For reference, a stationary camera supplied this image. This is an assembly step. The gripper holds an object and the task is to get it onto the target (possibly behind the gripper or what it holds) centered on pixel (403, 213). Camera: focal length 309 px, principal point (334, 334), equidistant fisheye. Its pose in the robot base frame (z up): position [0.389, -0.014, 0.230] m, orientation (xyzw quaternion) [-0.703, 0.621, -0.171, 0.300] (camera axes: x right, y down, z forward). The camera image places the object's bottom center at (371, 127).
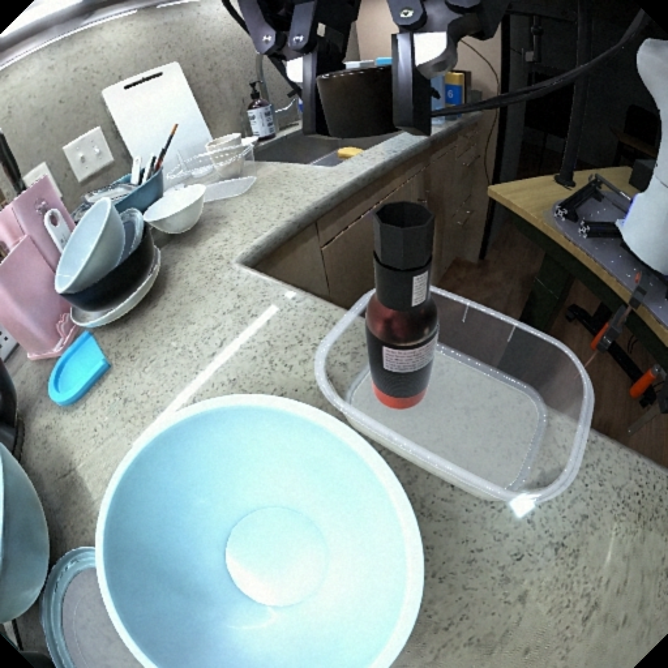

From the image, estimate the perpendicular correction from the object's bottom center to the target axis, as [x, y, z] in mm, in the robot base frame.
[-1.6, -12.0, 0.0]
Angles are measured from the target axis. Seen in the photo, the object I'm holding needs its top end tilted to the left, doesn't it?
No
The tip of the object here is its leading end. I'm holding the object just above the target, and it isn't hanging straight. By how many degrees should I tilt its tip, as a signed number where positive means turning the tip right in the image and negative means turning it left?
-5°
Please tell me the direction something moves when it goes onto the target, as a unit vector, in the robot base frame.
[0.00, 0.00, -1.00]
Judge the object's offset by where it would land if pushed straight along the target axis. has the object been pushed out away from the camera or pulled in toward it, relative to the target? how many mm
pushed out away from the camera, 2 mm
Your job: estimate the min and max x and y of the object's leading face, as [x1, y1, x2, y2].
[329, 118, 413, 139]
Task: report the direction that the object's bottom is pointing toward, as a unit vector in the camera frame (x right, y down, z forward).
[0.22, 0.63, 0.75]
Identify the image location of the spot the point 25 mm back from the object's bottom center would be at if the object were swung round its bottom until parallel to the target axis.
(365, 69)
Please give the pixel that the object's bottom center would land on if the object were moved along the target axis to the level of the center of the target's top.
(377, 211)
